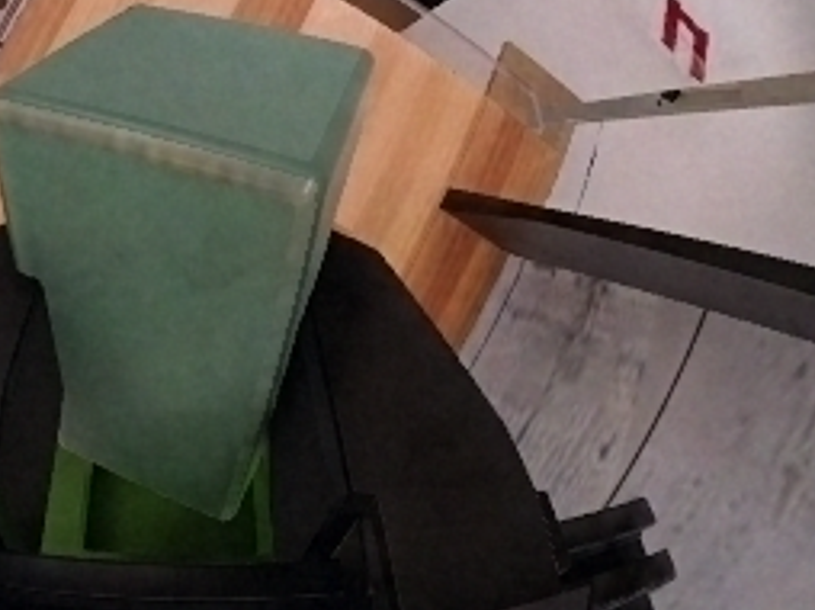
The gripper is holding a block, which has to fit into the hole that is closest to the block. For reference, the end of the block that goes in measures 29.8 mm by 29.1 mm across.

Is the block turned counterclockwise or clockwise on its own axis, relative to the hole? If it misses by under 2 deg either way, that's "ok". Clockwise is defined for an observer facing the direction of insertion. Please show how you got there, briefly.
Across its leading end, its midline runs from (102, 385) to (264, 451)
Matched to the hole, that would run from (90, 415) to (269, 418)
So it's rolled about 25° clockwise
=> clockwise

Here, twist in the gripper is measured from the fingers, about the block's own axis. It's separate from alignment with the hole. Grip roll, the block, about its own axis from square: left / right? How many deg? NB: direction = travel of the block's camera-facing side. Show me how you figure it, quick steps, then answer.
Across its leading end, its midline runs from (102, 385) to (264, 451)
Square in the fingers, that would run from (90, 415) to (269, 419)
So it's rolled about 25° left
=> left, 25 deg

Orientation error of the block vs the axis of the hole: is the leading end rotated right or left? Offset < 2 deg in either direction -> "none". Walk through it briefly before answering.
Leading end at (180, 418)
50 mm back along its center line: (198, 162)
If it were straight, that would be at (206, 151)
The difference has a component of 7.5 px left
At about 9.5 px/mm, that's 7.5 / 9.5 = 0.8 mm
Its back end leans asin(0.8 / 50) = 1° that way, so its leading end points right
=> none
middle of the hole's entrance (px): (175, 474)
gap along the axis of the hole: 19.4 mm
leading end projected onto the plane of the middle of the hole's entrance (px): (174, 473)
